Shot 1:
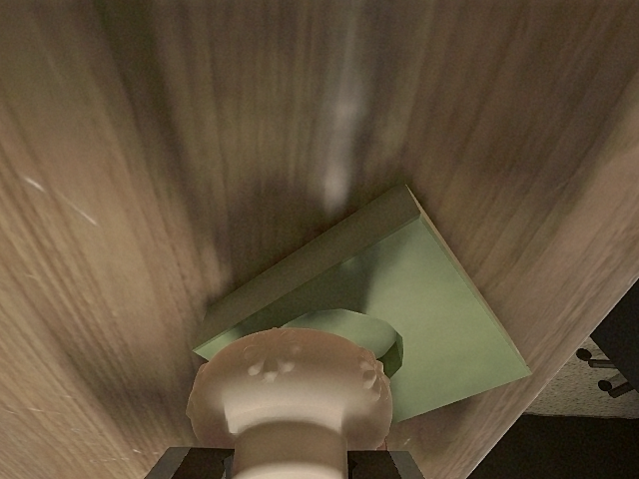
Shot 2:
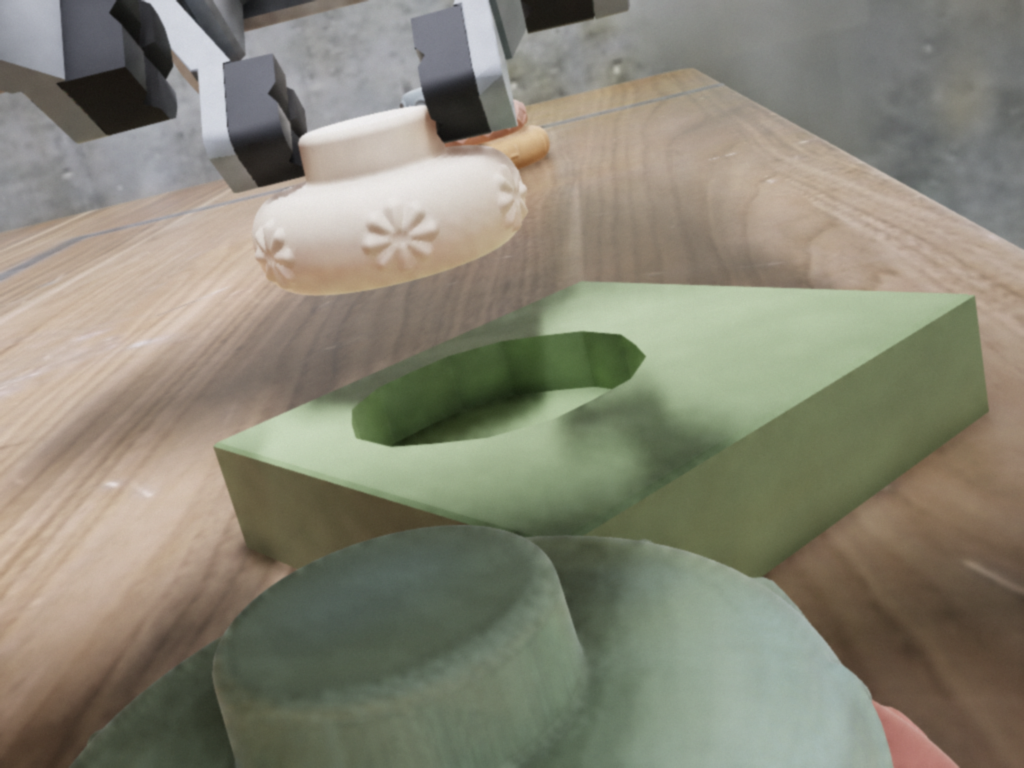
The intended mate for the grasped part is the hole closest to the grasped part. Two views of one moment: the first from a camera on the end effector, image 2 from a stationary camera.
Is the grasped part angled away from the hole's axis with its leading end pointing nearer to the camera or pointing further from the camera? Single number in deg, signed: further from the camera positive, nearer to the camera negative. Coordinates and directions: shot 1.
-1

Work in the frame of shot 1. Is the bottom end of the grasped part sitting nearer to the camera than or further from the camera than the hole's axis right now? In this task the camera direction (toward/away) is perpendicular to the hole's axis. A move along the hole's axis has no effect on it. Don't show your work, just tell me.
nearer

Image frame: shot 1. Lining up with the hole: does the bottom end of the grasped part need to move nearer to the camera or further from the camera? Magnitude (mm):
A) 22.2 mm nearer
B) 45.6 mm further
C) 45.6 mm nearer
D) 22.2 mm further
D
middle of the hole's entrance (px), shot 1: (334, 358)
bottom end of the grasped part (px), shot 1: (294, 376)
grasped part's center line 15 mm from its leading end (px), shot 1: (292, 432)
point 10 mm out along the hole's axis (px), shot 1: (335, 382)
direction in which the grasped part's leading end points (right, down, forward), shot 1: [-0.02, -0.58, 0.82]
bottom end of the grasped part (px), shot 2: (401, 261)
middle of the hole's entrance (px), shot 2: (495, 383)
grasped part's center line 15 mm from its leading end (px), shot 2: (381, 184)
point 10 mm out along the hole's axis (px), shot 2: (481, 330)
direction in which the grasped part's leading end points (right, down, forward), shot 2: [0.22, 0.93, 0.31]
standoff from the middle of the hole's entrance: 21.3 mm
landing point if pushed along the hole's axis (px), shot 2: (429, 365)
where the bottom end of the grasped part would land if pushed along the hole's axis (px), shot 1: (298, 319)
